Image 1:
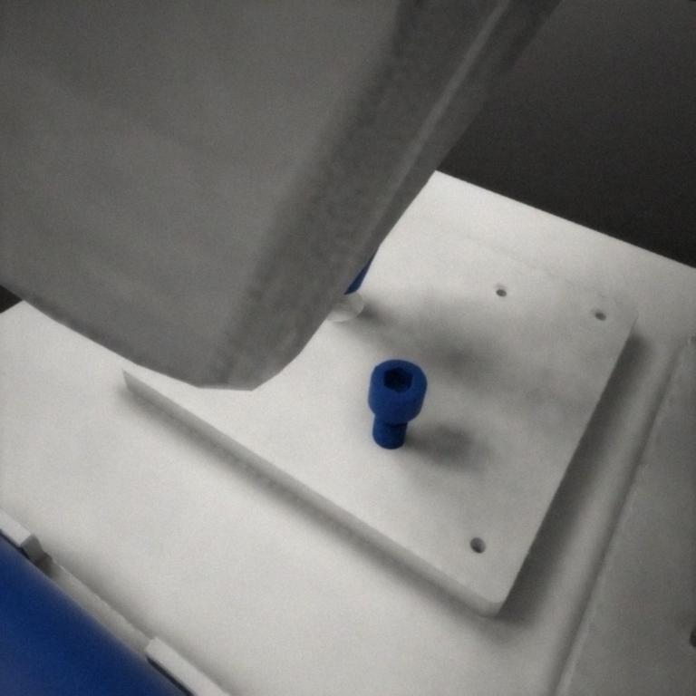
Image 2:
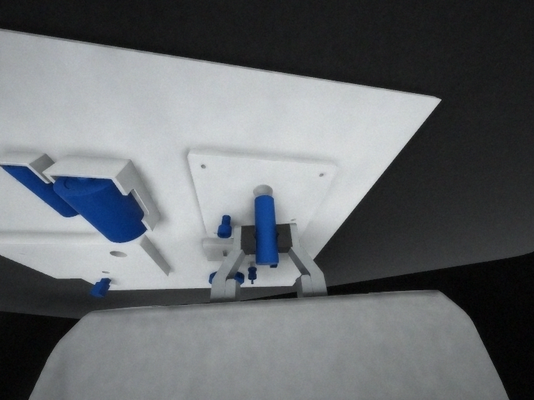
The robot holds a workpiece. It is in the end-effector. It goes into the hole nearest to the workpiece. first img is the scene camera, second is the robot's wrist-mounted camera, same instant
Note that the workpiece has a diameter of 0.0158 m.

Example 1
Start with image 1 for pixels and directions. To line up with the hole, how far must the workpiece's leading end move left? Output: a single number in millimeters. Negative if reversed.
-0.6
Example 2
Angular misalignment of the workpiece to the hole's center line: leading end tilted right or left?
left
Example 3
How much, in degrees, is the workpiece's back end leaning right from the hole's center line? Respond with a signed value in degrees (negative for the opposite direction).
14
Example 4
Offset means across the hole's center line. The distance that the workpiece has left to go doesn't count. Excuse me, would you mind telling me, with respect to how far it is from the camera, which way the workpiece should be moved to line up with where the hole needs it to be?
Nearer the camera
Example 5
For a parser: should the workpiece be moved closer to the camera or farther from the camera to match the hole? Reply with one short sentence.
It should be moved closer to the camera.
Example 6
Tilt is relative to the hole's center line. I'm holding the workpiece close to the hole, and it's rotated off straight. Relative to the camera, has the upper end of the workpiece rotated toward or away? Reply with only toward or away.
toward
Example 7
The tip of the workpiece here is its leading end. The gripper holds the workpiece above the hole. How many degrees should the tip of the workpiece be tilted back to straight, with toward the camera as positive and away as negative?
+6°
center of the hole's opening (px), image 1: (335, 301)
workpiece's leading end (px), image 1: (335, 274)
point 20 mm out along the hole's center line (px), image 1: (339, 247)
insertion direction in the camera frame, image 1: [-0.07, 0.69, 0.72]
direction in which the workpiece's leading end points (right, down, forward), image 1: [-0.30, 0.58, 0.76]
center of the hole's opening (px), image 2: (263, 192)
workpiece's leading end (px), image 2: (264, 199)
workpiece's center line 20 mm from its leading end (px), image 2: (265, 223)
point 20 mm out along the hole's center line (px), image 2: (264, 210)
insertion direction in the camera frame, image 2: [-0.06, -0.73, 0.68]
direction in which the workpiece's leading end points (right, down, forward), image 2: [-0.05, -0.88, 0.47]
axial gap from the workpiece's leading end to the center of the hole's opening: 9.7 mm
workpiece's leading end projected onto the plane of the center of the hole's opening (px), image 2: (263, 191)
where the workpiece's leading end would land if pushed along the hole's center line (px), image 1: (333, 299)
